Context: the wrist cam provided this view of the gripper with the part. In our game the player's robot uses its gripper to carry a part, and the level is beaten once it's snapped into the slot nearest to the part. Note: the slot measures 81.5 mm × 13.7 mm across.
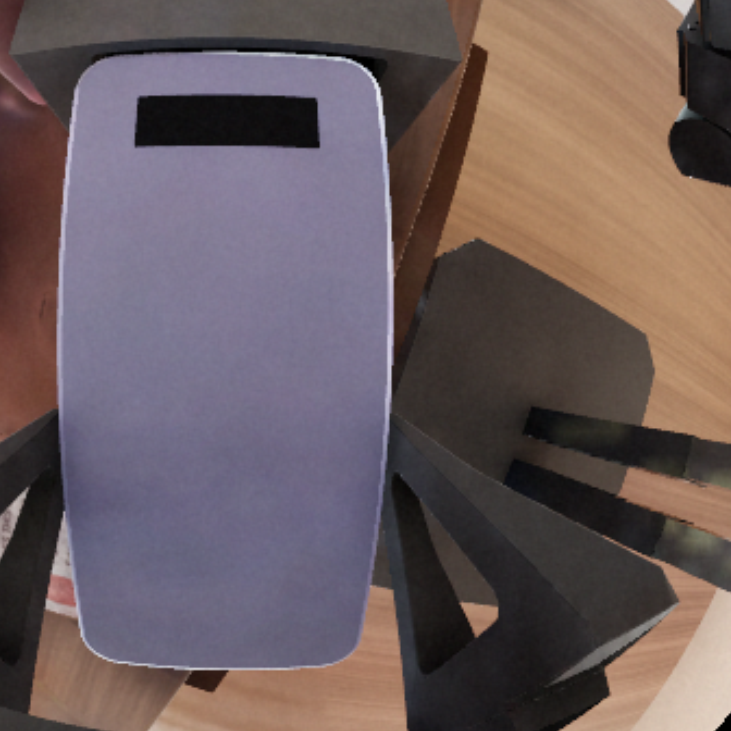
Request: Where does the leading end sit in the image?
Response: (228, 59)

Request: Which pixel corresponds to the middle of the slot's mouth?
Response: (240, 61)

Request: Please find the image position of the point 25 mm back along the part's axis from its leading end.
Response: (227, 143)

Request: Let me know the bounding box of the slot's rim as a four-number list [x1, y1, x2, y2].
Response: [88, 53, 391, 84]

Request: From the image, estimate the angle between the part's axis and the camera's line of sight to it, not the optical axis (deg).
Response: 57 degrees

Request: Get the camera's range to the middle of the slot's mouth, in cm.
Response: 12.8 cm

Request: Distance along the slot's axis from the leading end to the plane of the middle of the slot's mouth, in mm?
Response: 1.8 mm

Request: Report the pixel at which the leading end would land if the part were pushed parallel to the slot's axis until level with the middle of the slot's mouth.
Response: (228, 54)

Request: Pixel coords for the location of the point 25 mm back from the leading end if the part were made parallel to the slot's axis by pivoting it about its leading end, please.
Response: (226, 141)

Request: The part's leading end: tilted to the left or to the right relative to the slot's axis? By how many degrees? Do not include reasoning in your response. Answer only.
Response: 0 degrees

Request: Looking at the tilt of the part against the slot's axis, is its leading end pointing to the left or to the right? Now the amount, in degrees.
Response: 0 degrees

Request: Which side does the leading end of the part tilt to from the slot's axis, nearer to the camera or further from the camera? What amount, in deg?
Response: Nearer, 3 degrees

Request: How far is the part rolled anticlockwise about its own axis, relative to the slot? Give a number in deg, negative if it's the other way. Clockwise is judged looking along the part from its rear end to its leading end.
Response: 0

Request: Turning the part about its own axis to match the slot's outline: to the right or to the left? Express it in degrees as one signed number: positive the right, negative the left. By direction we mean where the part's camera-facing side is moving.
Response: 0

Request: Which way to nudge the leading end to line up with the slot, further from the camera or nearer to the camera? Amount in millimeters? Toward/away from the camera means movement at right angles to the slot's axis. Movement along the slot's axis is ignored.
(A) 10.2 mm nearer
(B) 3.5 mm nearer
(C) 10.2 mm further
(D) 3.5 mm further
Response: D

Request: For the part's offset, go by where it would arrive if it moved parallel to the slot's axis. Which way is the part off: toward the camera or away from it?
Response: Toward the camera, 3.5 mm.
